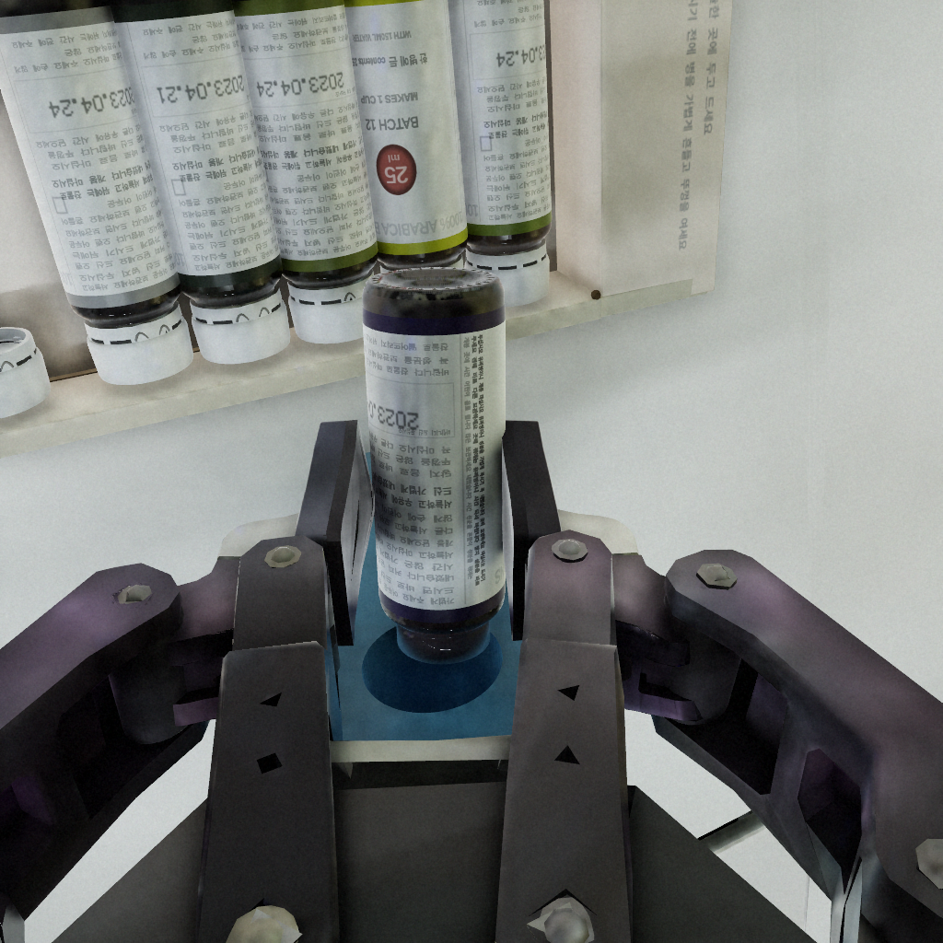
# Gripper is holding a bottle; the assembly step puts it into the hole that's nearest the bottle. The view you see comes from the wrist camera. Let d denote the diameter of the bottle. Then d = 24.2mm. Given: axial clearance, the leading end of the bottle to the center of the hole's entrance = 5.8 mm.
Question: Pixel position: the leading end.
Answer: (443, 637)
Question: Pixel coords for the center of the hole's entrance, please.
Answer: (432, 661)
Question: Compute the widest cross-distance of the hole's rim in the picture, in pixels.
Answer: 142
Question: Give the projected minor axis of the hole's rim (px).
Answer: 95
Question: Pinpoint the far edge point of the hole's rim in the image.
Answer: (426, 616)
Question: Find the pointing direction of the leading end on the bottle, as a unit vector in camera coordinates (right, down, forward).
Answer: [0.01, 0.93, 0.38]
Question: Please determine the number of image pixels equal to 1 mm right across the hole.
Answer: 5.0
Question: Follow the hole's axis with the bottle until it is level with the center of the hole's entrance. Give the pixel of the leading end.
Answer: (446, 659)
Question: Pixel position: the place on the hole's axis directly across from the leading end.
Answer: (429, 638)
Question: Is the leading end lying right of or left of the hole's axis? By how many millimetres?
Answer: 3 mm right
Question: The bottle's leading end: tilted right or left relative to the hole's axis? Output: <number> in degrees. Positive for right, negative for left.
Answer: -5
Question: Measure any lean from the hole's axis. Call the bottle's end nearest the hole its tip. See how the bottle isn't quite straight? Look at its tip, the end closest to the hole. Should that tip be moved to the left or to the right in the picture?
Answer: Right
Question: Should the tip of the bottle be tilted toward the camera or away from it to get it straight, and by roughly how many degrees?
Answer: Away from the camera, 7°
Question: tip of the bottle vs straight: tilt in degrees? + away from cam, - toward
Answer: -7°
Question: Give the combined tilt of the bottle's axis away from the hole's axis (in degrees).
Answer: 9
